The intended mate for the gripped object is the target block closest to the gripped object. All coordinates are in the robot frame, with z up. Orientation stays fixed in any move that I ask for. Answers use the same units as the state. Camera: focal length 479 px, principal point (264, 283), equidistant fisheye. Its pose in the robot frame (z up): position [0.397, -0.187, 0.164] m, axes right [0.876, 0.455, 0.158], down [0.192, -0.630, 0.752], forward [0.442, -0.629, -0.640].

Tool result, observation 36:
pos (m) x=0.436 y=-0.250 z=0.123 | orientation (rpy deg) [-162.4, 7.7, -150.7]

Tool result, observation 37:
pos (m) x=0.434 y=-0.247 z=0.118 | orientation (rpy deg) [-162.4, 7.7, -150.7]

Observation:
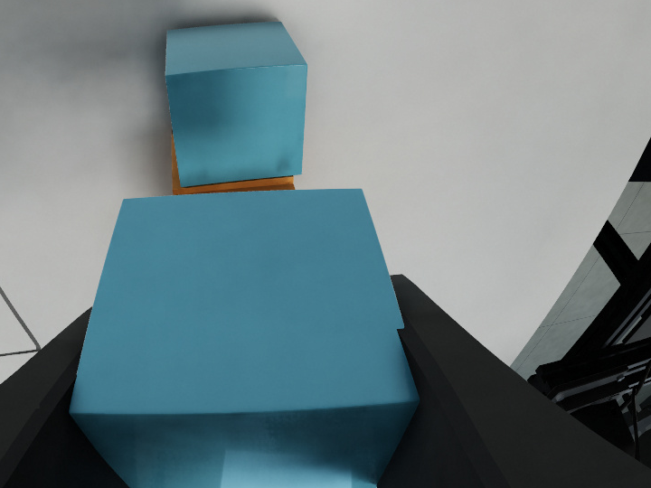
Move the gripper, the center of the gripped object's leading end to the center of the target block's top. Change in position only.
x=0.008 y=-0.003 z=-0.064

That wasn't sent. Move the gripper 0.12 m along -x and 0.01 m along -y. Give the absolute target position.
x=0.314 y=-0.257 z=0.118
